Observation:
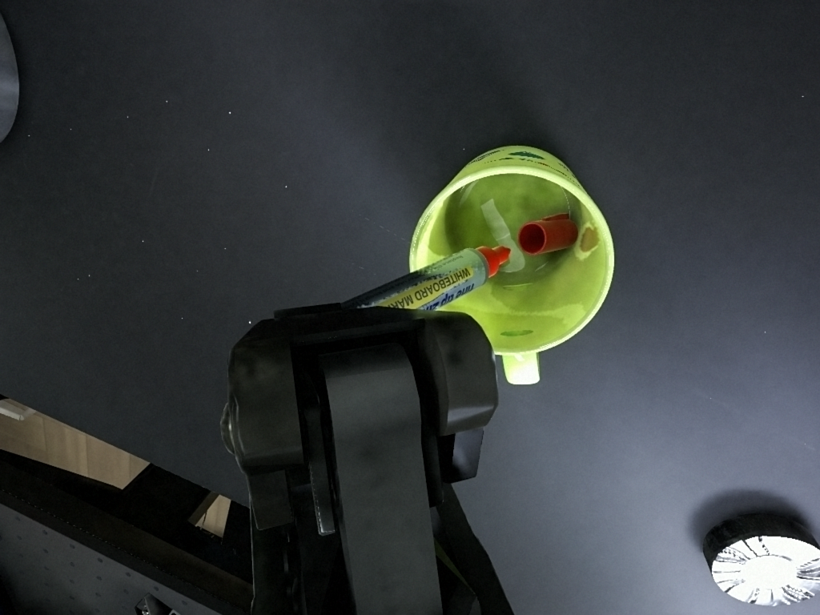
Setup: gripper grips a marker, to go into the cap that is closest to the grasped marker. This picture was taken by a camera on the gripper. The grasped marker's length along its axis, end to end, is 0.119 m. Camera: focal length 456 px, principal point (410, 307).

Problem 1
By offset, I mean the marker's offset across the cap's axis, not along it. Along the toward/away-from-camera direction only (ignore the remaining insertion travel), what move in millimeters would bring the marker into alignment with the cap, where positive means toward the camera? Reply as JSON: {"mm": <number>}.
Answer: {"mm": -7.5}

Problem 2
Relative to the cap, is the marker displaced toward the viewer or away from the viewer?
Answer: Toward the viewer

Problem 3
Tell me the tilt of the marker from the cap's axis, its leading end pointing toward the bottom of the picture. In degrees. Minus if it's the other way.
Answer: -10

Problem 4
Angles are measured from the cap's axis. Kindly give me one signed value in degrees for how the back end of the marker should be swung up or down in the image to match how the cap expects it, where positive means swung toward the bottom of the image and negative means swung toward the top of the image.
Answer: -10°

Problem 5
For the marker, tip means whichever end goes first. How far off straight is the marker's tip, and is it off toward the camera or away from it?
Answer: 2°, toward the camera

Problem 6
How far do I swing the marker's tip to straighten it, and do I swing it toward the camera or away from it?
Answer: 2°, away from the camera
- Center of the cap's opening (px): (531, 238)
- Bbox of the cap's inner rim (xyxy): [519, 223, 544, 252]
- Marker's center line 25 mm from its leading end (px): (476, 265)
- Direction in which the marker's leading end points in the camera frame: [0.72, -0.36, 0.59]
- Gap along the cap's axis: 30.5 mm
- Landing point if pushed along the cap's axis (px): (545, 243)
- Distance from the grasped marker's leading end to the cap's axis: 8.5 mm
